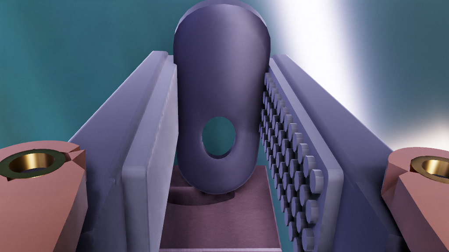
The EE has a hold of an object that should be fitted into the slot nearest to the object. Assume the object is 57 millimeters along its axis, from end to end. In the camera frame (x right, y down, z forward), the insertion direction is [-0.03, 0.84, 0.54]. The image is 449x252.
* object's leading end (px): [215, 189]
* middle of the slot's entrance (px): [193, 195]
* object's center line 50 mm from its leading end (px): [222, 30]
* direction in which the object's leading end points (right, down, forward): [-0.04, 0.83, 0.55]
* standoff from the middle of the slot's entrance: 1.0 mm
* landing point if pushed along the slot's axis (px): [215, 191]
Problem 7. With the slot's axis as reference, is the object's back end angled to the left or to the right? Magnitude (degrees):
right, 1°
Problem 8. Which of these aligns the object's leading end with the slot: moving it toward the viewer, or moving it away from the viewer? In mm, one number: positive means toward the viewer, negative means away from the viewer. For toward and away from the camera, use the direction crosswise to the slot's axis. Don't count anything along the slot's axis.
+1.9
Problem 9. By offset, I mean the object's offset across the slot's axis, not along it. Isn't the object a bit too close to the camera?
No
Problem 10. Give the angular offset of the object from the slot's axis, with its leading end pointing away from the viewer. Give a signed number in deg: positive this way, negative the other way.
+1
